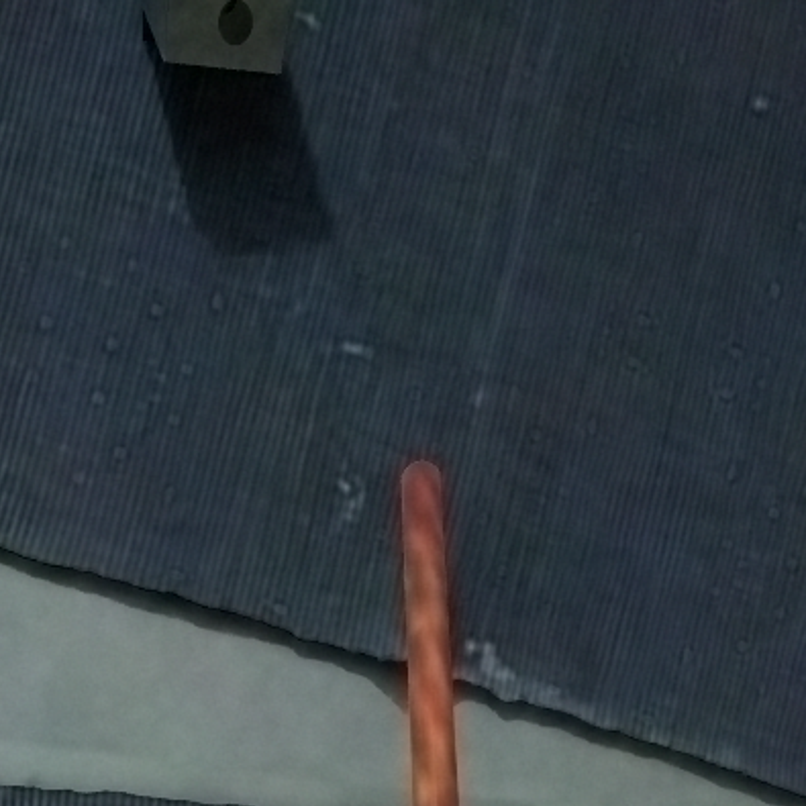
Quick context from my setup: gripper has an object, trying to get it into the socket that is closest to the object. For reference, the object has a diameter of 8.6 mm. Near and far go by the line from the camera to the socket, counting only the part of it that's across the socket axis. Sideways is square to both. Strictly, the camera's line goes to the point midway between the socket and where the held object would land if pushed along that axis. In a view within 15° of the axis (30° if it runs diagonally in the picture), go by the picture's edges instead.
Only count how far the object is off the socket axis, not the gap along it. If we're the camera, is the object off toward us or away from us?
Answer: toward us
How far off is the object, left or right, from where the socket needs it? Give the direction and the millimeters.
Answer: 6 mm left
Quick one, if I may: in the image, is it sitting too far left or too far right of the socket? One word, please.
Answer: left
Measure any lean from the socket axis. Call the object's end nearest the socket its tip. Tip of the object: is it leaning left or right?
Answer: Right.
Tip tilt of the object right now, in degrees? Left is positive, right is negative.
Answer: -14°
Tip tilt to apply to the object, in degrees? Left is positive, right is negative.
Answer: +14°
